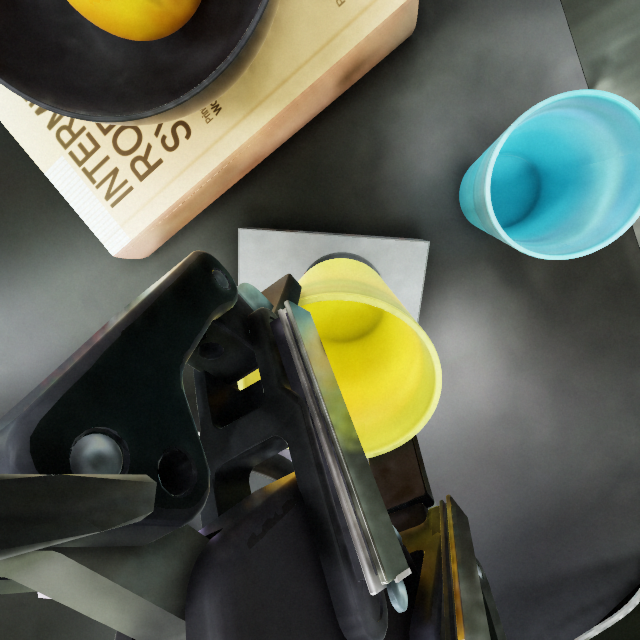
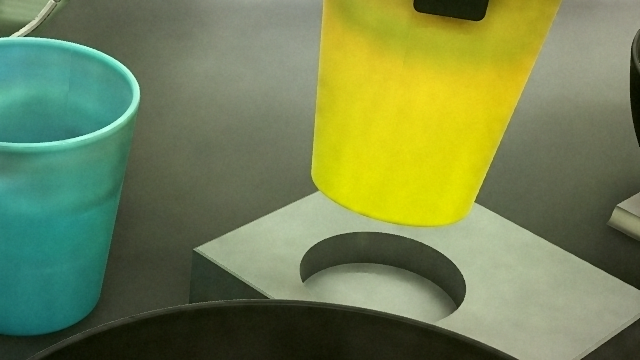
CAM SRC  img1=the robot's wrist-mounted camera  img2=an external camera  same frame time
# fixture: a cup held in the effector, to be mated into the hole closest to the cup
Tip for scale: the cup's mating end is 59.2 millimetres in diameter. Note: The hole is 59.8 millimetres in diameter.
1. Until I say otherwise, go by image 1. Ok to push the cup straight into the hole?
No. Swing the cup's rear end 10° toward the top of the picture, pivoting on its leading end. Shift the cup 3.1 mm toward the bottom of the picture. Then push it straight in.
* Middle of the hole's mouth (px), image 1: [341, 294]
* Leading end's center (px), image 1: [341, 301]
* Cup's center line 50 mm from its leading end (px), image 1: [340, 342]
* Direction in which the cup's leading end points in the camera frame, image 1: [0.06, -0.43, 0.90]
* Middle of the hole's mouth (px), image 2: [382, 277]
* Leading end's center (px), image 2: [390, 193]
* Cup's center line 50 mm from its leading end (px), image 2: [422, 55]
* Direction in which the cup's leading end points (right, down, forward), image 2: [-0.20, 0.91, 0.37]
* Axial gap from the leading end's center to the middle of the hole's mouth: 35.9 mm
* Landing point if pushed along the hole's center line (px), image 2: [376, 280]
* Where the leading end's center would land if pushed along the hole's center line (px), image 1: [342, 290]
